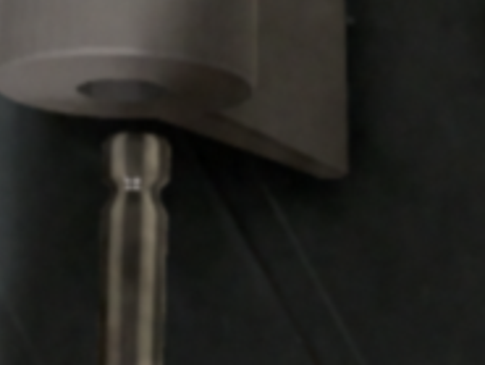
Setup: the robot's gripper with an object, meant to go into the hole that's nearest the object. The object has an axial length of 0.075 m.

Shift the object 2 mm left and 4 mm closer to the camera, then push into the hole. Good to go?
No. Tilt the object's tail end 3 degrees closer to the camera, pivoting on its leading end. Then make that move, and guide it straight in.

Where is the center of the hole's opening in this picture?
x=123, y=90

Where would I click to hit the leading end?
x=136, y=137

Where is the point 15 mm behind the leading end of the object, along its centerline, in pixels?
x=132, y=265

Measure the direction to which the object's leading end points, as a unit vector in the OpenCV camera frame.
[0.03, -0.99, 0.12]

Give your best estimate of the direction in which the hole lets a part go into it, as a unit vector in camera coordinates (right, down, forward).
[0.03, -0.99, 0.16]

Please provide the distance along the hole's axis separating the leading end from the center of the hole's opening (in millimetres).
5

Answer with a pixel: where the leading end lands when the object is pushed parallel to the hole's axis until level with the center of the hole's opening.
x=137, y=99

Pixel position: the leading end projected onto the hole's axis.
x=121, y=129
